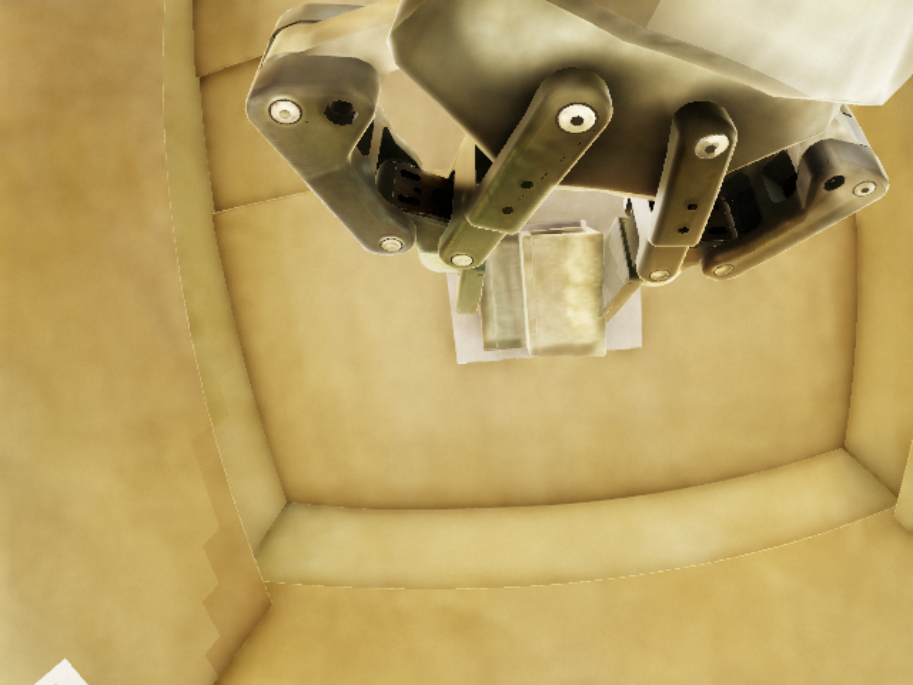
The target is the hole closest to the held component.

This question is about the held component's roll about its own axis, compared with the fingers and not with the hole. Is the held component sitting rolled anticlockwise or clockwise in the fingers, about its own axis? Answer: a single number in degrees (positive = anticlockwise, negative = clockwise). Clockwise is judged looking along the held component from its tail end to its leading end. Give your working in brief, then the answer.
Across its leading end, its midline runs from (478, 294) to (590, 283)
Square in the fingers, that would run from (477, 284) to (589, 292)
So it's rolled about 10° anticlockwise
So: 10
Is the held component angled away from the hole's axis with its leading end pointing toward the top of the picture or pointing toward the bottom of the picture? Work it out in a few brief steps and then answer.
Leading end at (534, 288)
10 mm back along its center line: (539, 295)
If it were straight, that would be at (537, 293)
The difference has a component of 2.0 px toward the bottom of the picture
At about 2.84 px/mm, that's 2.0 / 2.84 = 0.7 mm
Its tail end leans asin(0.7 / 10) = 4° that way, so its leading end points toward the top of the picture
So: up
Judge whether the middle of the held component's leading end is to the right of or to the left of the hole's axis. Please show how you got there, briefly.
Leading end at (534, 288), hole at (536, 278)
Gap along the axis ≈ 18.6 mm
Pushed straight in, it lands at (531, 280)
Its miss has a component of 5.1 px to the left
Scale that way ≈ 2.46 px/mm
Offset = 5.1 / 2.46 = 2.1 mm
So: left
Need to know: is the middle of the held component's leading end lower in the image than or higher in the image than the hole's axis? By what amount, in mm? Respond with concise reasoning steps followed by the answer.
Leading end at (534, 288), hole at (536, 278)
Gap along the axis ≈ 18.6 mm
Pushed straight in, it lands at (531, 280)
Its miss has a component of 2.1 px toward the bottom of the picture
Scale that way ≈ 2.44 px/mm
Offset = 2.1 / 2.44 = 0.9 mm
So: lower, 0.9 mm
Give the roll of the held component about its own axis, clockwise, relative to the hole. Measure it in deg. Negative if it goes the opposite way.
1
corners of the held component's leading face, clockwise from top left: (471, 235), (587, 225), (591, 337), (483, 348)
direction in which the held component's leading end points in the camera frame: [0.00, -0.35, 0.94]
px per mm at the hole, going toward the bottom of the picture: 2.4
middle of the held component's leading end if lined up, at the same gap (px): (540, 286)
